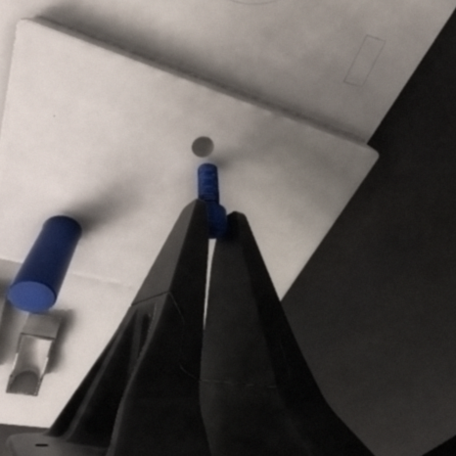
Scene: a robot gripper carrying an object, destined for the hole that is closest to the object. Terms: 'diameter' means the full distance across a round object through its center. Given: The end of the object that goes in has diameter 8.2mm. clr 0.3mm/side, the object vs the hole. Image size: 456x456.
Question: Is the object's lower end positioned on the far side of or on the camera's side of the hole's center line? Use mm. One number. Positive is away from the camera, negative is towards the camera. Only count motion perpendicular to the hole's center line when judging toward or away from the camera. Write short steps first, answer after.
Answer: Leading end at (207,168), hole at (203,147)
Gap along the axis ≈ 2.6 mm
Pushed straight in, it lands at (206,166)
Its miss has a component of 19.1 px away from the camera
Scale that way ≈ 2.17 px/mm
Offset = 19.1 / 2.17 = 8.8 mm
Answer: 8.8
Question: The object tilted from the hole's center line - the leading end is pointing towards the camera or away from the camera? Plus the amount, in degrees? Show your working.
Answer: Leading end at (207,168)
20 mm back along its center line: (209,210)
If it were straight, that would be at (214,195)
The difference has a component of 16.1 px away from the camera
At about 2.3 px/mm, that's 16.1 / 2.3 = 7.0 mm
Its tail end leans asin(7.0 / 20) = 20° that way, so its leading end points towards the camera
Answer: Towards, 20°
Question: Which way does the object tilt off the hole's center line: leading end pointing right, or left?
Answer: Right
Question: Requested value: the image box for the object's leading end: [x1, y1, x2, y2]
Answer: [197, 162, 217, 175]
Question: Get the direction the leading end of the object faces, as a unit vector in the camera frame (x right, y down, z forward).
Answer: [0.00, -0.74, 0.67]
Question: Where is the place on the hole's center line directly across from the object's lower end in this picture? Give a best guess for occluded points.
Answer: (203,149)
